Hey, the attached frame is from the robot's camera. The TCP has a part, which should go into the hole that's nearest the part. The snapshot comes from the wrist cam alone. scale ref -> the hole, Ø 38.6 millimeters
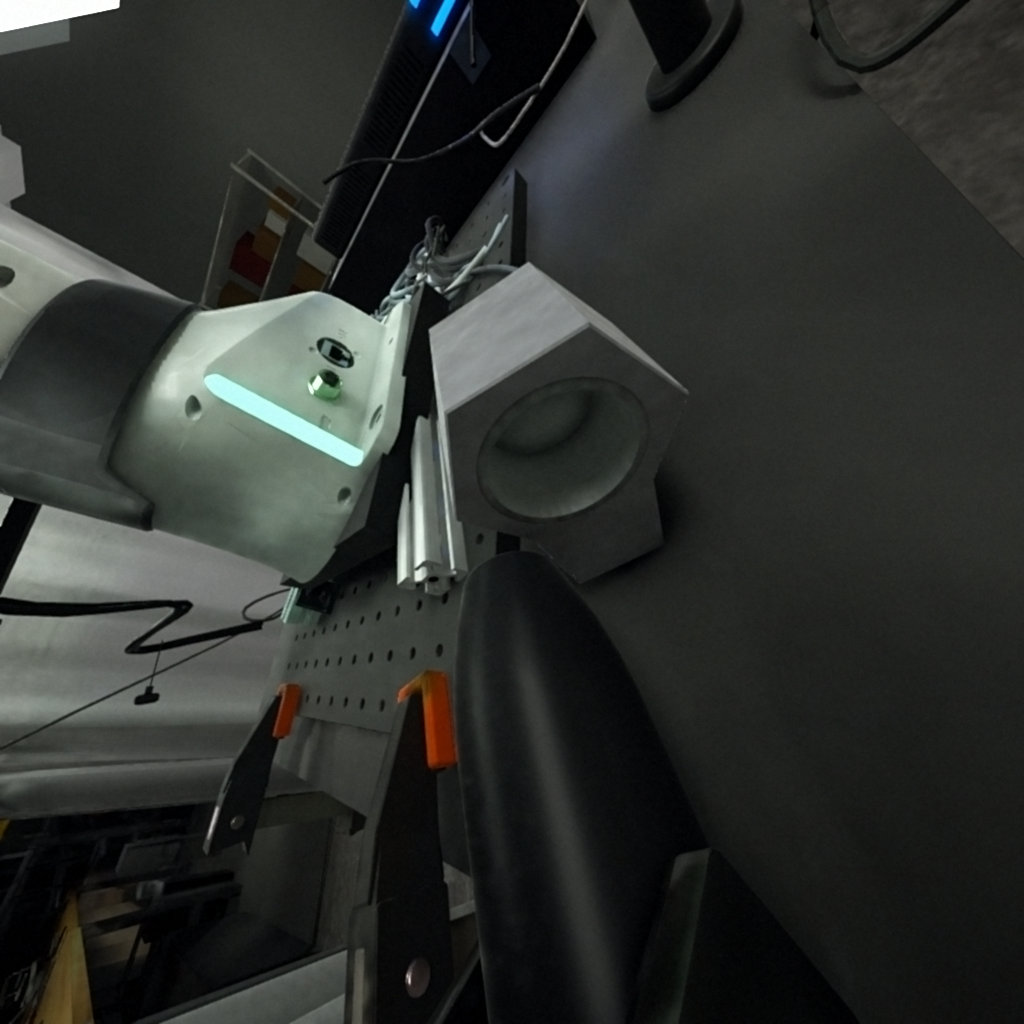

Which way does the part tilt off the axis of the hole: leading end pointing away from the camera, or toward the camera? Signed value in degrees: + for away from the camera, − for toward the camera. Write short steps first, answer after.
Leading end at x=509, y=576
50 mm back along its center line: x=573, y=803
If it were straight, that would be at x=568, y=804
The difference has a component of 0.8 px away from the camera
At about 0.85 px/mm, that's 0.8 / 0.85 = 0.9 mm
Its rear end leans asin(0.9 / 50) = 1° that way, so its leading end points toward the camera
So: -1
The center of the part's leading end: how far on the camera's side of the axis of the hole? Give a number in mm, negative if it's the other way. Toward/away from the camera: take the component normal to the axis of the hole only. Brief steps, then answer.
Leading end at x=509, y=576, hole at x=564, y=462
Gap along the axis ≈ 11.3 mm
Pushed straight in, it lands at x=500, y=544
Its miss has a component of 55.1 px away from the camera
Scale that way ≈ 2.51 px/mm
Offset = 55.1 / 2.51 = 22.0 mm
So: -22.0
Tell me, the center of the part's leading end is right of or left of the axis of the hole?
Left
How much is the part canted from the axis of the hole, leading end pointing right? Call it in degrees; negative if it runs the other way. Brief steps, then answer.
Leading end at x=509, y=576
50 mm back along its center line: x=573, y=803
If it were straight, that would be at x=568, y=804
The difference has a component of 4.3 px right
At about 5.5 px/mm, that's 4.3 / 5.5 = 0.8 mm
Its rear end leans asin(0.8 / 50) = 1° that way, so its leading end points left
So: -1
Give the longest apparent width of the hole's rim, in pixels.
162 px
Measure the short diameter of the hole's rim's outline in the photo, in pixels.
117 px
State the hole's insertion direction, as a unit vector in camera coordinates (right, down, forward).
[-0.22, -0.70, 0.68]
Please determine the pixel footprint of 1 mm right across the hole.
4.1
